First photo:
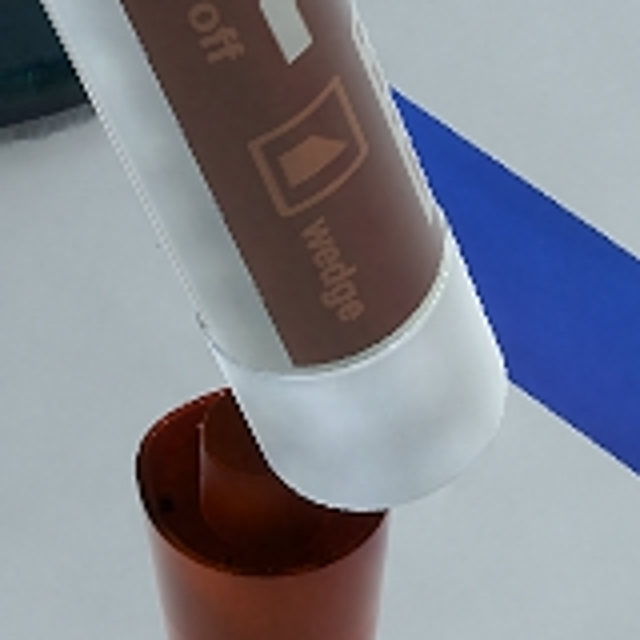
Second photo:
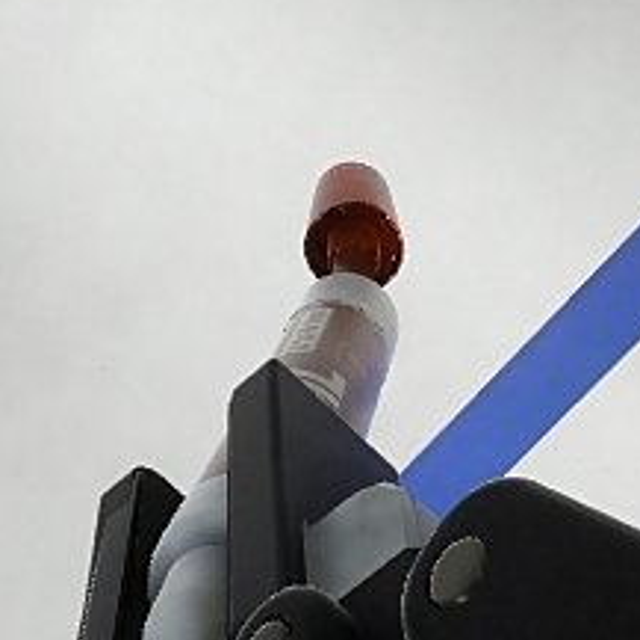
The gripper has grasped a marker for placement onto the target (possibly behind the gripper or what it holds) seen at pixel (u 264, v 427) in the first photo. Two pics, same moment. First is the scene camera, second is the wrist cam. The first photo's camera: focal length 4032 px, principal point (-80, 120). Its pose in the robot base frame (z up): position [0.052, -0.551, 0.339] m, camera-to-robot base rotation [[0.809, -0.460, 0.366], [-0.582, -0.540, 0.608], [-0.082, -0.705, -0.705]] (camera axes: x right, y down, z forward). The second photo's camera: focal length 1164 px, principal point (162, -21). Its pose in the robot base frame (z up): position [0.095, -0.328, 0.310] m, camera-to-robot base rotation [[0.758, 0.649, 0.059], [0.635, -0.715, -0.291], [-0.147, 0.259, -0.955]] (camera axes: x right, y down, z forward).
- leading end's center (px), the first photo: (382, 403)
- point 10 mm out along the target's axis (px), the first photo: (261, 333)
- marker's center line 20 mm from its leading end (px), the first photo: (306, 236)
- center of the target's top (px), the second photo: (354, 264)
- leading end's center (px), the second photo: (348, 322)
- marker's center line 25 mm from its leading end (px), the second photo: (326, 372)
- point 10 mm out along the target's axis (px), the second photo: (354, 293)
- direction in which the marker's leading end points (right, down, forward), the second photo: [0.29, -0.03, 0.96]
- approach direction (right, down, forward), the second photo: [0.15, -0.26, 0.95]
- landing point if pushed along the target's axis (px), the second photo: (348, 307)
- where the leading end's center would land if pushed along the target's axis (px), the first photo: (382, 451)
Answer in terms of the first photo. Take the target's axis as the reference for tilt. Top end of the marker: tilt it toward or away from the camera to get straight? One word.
away
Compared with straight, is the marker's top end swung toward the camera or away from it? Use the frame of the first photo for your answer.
The top end is swung toward the camera.
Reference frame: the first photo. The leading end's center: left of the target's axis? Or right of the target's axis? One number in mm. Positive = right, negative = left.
+8.2
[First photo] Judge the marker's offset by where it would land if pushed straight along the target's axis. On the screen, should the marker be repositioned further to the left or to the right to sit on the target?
It should be repositioned further to the left.
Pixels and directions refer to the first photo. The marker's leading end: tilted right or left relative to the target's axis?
right
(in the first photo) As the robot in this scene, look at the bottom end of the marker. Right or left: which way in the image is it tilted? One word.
right
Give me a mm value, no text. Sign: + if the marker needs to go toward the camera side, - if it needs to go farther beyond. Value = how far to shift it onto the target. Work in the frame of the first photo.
-2.3
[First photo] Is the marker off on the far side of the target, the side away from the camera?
No
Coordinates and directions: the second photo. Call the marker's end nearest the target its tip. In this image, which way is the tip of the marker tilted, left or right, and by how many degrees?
Right, 8 degrees
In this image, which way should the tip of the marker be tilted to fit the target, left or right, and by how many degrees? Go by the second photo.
Left, 8 degrees
